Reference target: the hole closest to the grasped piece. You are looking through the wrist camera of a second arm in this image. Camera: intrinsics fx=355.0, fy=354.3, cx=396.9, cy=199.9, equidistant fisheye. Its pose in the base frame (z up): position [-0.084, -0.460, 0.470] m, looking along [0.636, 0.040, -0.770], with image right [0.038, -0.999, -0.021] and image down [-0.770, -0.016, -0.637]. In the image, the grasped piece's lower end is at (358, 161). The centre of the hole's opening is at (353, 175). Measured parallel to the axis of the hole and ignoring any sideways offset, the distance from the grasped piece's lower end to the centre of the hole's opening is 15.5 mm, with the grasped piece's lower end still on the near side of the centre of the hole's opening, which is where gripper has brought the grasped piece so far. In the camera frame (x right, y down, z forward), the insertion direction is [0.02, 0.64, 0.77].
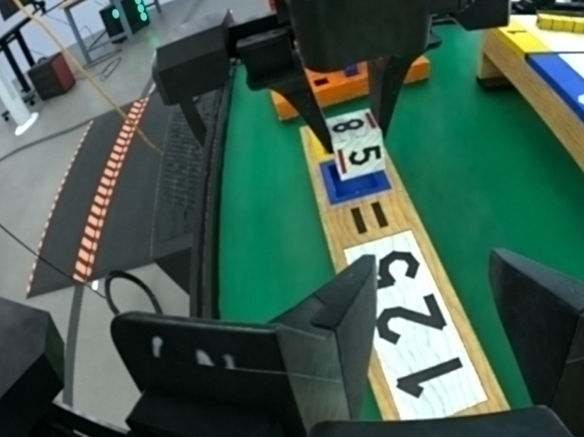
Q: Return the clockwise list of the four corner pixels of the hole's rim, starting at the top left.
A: (327, 166), (368, 155), (381, 185), (336, 197)

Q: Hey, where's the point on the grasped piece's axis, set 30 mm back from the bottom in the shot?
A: (352, 124)

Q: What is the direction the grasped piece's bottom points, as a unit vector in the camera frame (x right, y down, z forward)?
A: [0.07, 0.70, 0.71]

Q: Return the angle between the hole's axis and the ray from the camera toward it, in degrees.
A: 44°

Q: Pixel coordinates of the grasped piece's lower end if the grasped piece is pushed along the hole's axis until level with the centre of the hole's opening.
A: (360, 176)

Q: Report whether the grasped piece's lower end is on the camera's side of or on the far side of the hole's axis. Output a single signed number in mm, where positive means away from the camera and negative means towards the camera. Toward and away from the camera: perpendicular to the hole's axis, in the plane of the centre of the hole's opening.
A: -2.6

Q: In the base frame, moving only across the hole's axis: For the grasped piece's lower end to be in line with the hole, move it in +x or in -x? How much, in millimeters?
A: +x, 1.5 mm

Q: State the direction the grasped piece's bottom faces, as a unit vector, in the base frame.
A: [-0.08, -0.05, -1.00]

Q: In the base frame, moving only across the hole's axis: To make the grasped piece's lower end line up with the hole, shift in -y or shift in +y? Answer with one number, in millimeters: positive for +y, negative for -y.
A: +5.4

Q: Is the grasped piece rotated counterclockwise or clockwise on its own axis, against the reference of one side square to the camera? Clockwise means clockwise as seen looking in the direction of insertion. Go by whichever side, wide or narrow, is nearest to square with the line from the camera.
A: Counterclockwise

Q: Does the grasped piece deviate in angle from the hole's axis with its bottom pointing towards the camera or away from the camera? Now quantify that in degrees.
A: Towards, 5°

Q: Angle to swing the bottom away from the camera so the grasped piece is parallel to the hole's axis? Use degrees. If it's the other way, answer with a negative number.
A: +5

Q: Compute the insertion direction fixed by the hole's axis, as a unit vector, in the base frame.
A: [0.00, 0.00, -1.00]
